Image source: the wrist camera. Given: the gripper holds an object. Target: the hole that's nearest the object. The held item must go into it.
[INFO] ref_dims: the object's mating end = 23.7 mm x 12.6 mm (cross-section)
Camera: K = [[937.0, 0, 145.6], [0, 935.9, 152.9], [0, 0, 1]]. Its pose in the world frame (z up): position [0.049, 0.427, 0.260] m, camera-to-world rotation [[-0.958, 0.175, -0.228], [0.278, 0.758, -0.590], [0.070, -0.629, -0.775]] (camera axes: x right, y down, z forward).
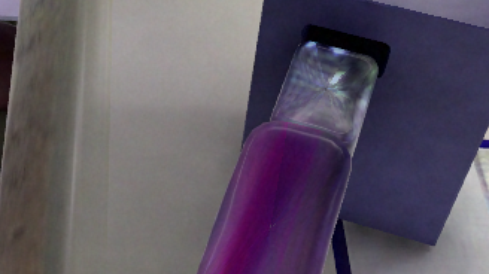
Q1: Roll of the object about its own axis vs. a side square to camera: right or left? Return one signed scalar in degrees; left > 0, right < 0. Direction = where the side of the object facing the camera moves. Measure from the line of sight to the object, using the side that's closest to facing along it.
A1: 4
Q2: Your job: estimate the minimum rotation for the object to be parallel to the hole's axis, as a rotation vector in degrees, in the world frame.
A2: [6, -4, 0]
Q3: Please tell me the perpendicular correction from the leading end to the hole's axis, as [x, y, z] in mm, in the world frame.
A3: [-0.5, 0.4, 1.7]
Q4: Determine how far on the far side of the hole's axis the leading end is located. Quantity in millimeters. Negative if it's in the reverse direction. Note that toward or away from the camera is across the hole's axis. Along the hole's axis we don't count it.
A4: 1.7
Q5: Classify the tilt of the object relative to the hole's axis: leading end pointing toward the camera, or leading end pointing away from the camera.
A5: toward
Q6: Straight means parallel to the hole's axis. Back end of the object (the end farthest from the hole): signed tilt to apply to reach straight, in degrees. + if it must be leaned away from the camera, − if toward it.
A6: -7°
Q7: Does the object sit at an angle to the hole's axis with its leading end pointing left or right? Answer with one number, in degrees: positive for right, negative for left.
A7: 0
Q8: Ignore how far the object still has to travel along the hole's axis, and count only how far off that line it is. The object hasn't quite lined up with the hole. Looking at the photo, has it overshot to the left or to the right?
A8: It has overshot to the left.
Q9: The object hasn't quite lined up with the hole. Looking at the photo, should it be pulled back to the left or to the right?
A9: It should be pulled back to the right.
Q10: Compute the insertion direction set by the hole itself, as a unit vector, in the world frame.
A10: [-0.59, -0.81, 0.00]
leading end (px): (338, 58)
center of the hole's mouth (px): (343, 51)
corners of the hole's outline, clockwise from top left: (303, 22), (392, 44), (381, 80), (296, 58)
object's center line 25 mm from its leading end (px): (315, 126)
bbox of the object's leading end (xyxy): [299, 35, 379, 81]
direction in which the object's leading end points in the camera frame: [0.35, -0.78, 0.51]
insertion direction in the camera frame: [0.34, -0.72, 0.61]
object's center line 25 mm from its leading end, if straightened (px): (318, 119)
